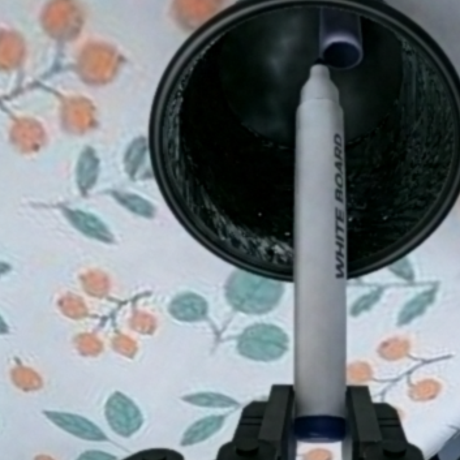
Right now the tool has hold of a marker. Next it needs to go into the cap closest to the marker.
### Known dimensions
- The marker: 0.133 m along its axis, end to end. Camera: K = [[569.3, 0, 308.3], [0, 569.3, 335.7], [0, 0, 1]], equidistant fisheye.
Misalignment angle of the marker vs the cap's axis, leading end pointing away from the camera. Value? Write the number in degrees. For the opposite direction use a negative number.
1
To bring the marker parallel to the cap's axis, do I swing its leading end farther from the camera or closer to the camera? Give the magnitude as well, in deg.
closer, 1 deg
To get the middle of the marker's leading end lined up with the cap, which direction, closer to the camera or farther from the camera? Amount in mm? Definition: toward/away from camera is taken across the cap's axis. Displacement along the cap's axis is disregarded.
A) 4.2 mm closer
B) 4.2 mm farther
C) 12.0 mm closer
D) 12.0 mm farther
B
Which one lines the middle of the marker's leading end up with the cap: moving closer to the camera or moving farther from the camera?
farther
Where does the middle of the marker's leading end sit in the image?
(319, 59)
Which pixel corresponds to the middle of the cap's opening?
(341, 55)
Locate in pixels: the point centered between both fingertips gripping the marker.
(319, 427)
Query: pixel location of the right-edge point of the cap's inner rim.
(359, 55)
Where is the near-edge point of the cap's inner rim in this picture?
(341, 42)
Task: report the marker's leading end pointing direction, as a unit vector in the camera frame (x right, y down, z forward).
[0.01, -0.95, 0.31]
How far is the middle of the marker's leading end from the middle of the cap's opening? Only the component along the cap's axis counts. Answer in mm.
6.0 mm
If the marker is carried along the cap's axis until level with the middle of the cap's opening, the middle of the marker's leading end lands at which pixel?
(319, 48)
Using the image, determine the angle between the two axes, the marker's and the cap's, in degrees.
1 deg
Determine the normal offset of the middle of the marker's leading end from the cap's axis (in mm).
9.0 mm
